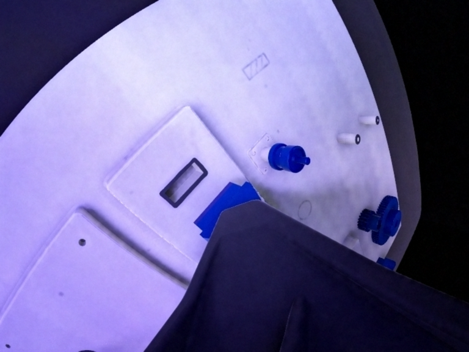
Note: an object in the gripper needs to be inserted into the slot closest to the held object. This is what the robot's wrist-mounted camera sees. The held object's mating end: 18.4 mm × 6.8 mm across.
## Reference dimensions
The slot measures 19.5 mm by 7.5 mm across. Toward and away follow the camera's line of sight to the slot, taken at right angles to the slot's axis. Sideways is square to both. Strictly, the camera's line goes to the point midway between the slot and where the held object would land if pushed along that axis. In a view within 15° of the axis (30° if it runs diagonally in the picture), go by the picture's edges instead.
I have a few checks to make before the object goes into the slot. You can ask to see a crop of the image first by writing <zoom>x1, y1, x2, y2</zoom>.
<zoom>160, 130, 290, 260</zoom>
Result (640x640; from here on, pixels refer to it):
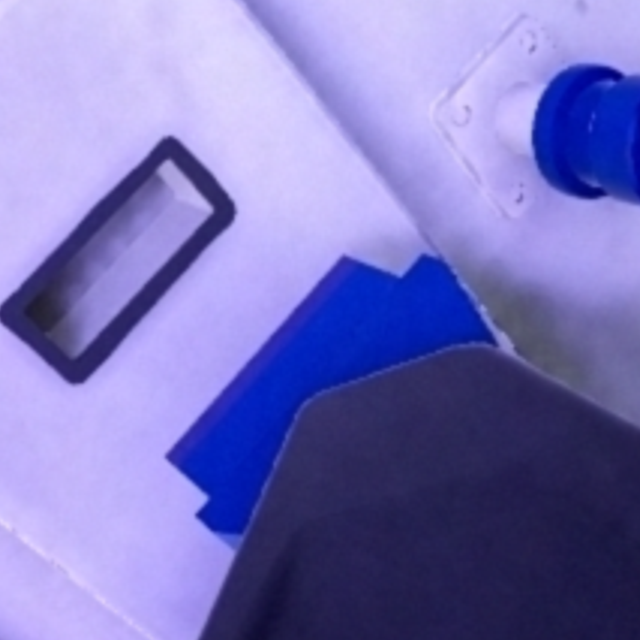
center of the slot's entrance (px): (122, 260)
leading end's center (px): (284, 384)
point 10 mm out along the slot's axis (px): (161, 284)
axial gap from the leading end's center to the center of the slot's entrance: 30.6 mm
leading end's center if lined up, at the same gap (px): (272, 349)
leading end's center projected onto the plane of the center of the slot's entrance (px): (132, 287)

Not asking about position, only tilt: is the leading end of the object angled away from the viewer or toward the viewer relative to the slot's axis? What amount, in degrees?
toward, 1°

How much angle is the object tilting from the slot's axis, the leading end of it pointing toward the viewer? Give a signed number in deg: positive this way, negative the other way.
1

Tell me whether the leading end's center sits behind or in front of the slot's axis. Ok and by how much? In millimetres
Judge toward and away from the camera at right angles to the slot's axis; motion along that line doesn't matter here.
behind, 2.2 mm

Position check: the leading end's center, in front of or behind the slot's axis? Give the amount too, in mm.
behind, 2.2 mm

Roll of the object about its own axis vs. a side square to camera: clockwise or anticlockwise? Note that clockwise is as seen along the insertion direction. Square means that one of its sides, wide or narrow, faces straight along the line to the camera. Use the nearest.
clockwise

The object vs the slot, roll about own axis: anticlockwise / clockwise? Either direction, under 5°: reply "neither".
neither
